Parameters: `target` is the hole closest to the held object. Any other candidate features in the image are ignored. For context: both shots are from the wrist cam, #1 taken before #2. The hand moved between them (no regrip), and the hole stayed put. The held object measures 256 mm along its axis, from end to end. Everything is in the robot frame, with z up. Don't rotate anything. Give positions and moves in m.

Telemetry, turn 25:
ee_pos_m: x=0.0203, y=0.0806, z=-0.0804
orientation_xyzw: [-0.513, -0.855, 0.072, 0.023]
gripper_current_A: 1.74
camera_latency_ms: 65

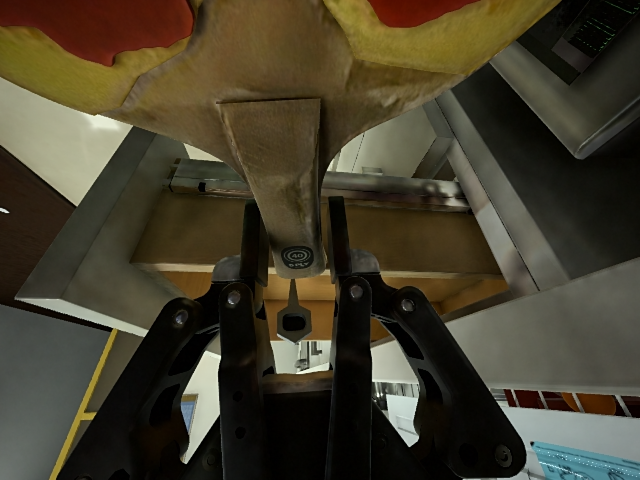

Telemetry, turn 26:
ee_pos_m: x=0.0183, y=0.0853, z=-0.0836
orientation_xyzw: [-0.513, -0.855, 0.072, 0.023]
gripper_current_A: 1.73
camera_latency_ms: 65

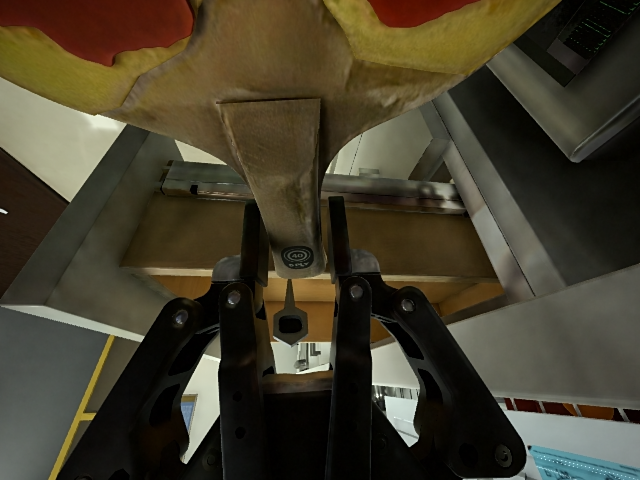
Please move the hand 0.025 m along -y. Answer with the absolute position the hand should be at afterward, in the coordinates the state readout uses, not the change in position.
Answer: x=0.0183, y=0.0603, z=-0.0836
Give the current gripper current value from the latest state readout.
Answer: 1.73 A
